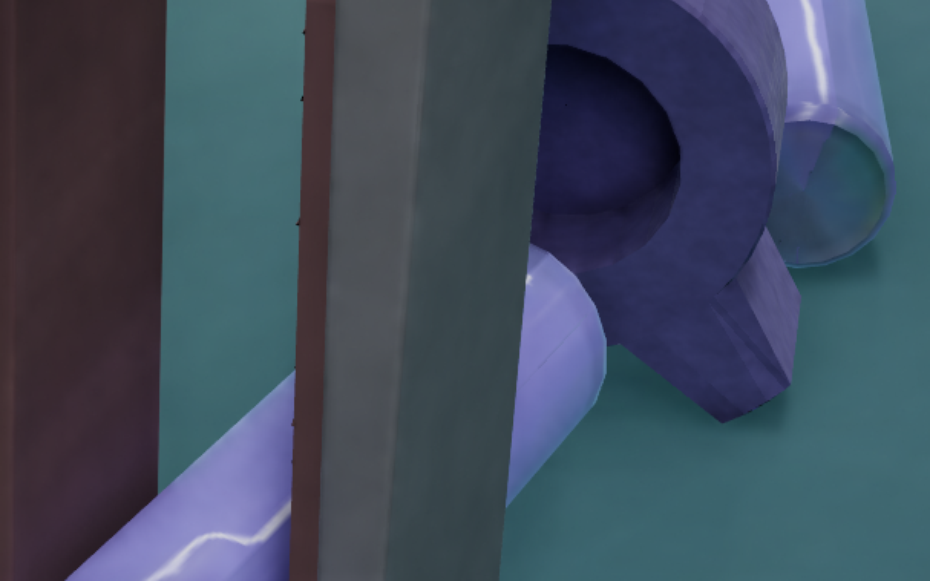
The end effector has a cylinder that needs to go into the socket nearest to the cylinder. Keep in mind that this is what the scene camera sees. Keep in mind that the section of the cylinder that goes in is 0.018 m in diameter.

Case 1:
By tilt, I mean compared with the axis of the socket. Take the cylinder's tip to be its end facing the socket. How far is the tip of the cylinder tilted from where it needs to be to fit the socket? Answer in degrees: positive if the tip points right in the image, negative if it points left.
+15°
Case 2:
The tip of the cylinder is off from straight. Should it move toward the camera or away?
toward
